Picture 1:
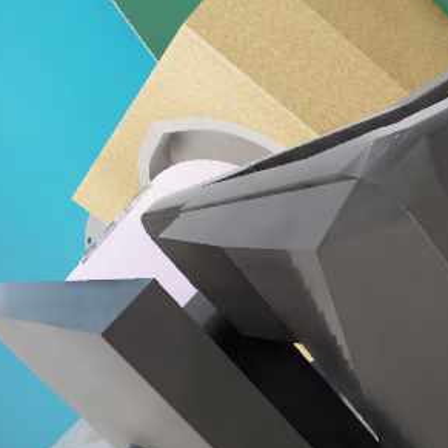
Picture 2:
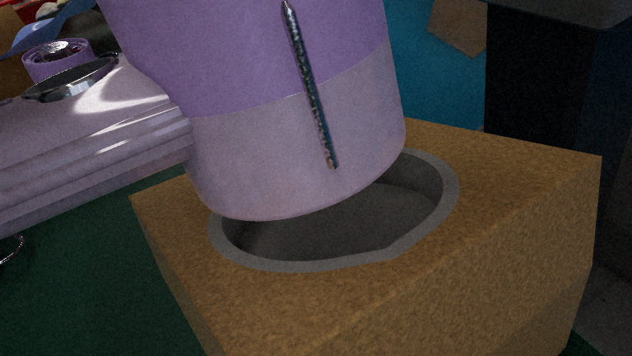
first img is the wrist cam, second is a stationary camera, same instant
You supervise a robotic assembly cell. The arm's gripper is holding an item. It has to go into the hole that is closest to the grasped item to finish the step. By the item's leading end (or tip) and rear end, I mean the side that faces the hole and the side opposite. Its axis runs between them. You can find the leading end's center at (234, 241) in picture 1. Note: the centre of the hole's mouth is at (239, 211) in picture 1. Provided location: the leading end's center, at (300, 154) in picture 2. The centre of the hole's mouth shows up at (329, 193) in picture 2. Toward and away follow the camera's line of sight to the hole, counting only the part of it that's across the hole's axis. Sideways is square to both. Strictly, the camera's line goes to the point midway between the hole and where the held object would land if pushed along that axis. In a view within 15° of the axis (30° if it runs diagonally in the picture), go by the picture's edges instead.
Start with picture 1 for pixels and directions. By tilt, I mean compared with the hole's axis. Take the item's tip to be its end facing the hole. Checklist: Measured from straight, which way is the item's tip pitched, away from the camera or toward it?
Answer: The tip is pitched 8° away from the camera.

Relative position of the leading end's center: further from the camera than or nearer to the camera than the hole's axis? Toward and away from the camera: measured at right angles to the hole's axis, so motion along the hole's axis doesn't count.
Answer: Nearer

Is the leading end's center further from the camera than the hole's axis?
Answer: No

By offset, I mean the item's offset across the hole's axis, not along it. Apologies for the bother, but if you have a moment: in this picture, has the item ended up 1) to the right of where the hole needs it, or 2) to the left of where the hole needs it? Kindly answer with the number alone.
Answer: 1

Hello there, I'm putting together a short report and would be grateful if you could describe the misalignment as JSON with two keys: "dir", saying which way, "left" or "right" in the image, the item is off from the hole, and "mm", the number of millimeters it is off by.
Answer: {"dir": "right", "mm": 3.8}
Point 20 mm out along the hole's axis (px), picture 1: (212, 254)
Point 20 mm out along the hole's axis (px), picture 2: (317, 133)
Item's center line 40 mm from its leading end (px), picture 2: (254, 20)
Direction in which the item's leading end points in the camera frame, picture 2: [0.27, 0.81, 0.52]
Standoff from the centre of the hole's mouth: 14.7 mm
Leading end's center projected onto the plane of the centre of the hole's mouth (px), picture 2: (310, 197)
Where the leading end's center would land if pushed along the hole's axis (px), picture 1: (253, 209)

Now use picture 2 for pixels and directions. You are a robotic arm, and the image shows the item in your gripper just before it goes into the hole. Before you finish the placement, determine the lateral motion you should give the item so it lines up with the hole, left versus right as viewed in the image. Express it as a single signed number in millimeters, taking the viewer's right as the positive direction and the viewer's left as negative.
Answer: +6.2 mm

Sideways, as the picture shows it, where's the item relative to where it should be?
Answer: Too far left
